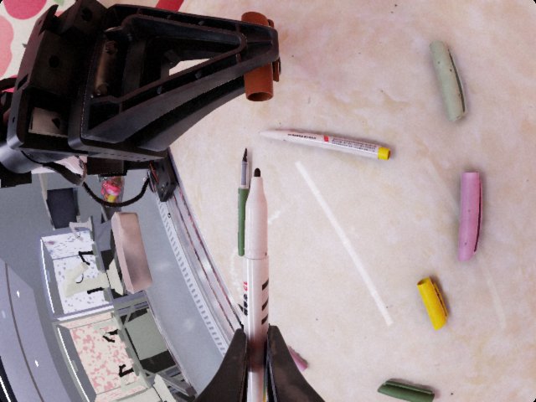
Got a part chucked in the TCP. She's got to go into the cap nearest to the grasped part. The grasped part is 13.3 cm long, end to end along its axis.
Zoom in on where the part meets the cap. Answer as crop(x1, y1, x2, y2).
crop(110, 30, 340, 260)
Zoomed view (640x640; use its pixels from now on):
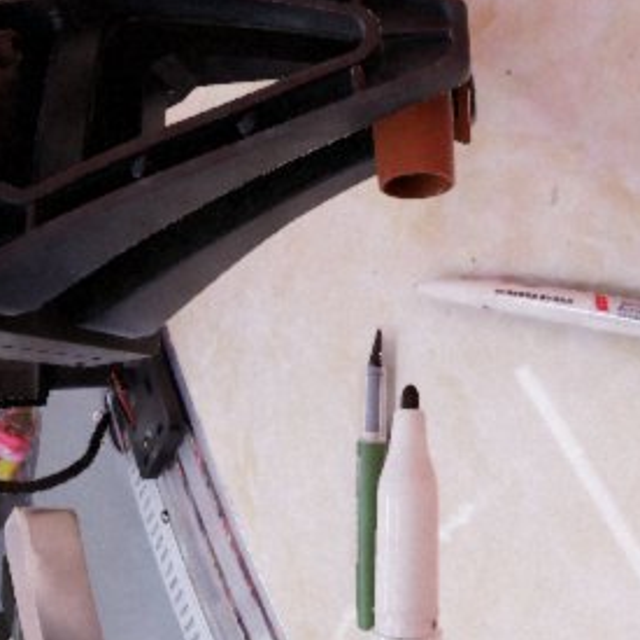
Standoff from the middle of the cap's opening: 28 mm
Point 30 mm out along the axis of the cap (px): (431, 400)
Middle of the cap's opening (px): (417, 186)
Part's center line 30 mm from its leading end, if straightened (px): (426, 606)
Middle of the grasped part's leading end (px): (410, 384)
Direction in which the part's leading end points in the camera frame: [0.02, -1.00, -0.03]
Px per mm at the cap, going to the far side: 2.6
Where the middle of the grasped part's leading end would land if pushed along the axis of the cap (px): (397, 187)

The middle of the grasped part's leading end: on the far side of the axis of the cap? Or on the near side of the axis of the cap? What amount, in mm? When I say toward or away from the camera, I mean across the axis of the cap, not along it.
0 mm
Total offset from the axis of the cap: 3 mm
